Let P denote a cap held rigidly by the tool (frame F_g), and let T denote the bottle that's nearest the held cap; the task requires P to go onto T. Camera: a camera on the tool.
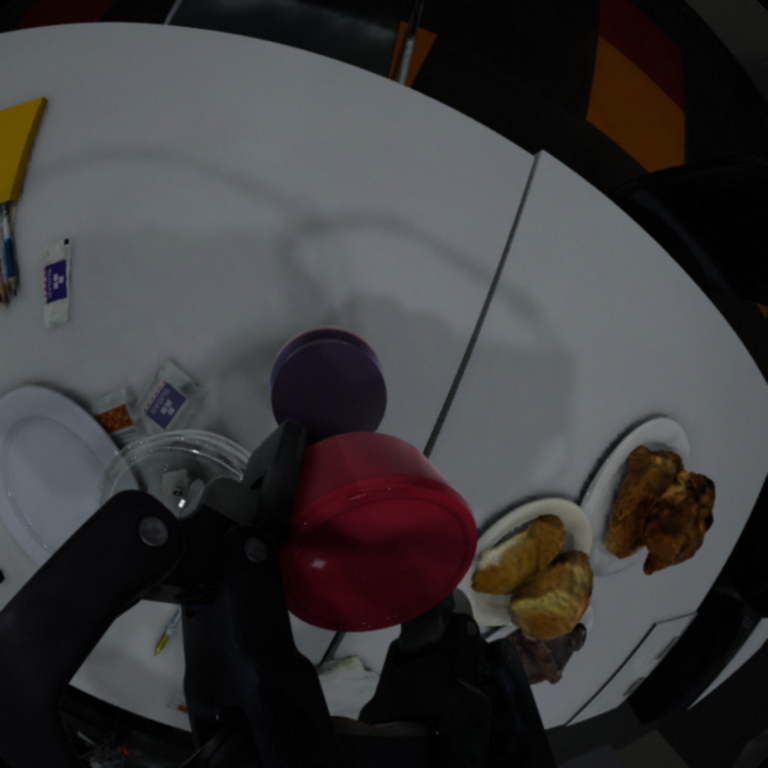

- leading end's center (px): (355, 509)
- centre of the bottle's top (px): (329, 400)
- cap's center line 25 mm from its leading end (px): (379, 566)
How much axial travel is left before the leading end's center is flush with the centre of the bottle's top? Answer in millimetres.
Can't tell exactly when looking along the axis: about 23 to 38 mm. A side view would settle it.
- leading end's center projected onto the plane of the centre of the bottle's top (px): (344, 463)
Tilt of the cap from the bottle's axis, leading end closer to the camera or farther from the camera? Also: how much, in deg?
closer, 6°
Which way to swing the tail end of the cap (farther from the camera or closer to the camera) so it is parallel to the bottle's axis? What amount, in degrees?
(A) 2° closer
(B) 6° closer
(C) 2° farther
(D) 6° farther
B
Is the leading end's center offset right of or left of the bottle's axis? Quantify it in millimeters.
right, 1.0 mm
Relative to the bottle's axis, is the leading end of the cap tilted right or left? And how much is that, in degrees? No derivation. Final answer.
left, 6°
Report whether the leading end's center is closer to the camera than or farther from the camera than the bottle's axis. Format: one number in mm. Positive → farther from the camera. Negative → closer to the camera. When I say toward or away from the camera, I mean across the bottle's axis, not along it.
25.3
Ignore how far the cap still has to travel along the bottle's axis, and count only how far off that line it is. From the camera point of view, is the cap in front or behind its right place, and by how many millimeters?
Behind, 25.3 mm
